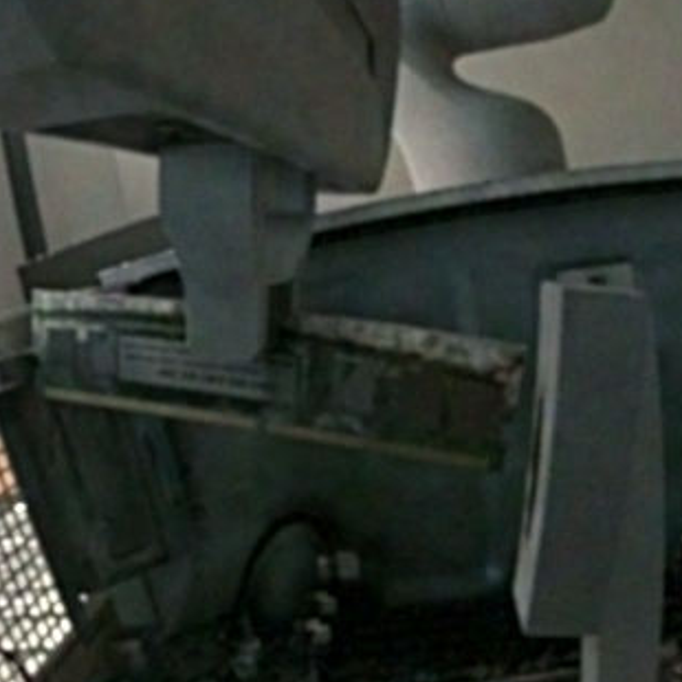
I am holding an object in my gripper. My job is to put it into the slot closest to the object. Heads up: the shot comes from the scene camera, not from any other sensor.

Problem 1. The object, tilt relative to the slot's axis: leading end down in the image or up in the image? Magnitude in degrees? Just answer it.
down, 8°
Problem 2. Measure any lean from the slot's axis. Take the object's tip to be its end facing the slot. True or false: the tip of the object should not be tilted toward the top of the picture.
False
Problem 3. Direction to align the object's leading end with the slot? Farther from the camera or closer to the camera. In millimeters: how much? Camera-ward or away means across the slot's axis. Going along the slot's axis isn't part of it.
Hard to tell from this view: somewhere between 14.0 mm closer and 4.0 mm closer. A closer look or another angle would help.
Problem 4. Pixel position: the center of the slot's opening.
(535, 470)
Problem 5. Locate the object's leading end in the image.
(513, 411)
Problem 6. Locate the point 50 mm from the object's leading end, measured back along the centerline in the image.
(309, 377)
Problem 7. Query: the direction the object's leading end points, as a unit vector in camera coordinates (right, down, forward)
[0.95, 0.18, -0.24]
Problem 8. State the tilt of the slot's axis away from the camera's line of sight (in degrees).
78°
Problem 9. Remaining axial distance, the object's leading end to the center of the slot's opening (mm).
4.3 mm
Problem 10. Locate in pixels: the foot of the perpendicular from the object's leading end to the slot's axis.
(516, 470)
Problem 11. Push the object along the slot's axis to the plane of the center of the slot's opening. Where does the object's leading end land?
(531, 412)
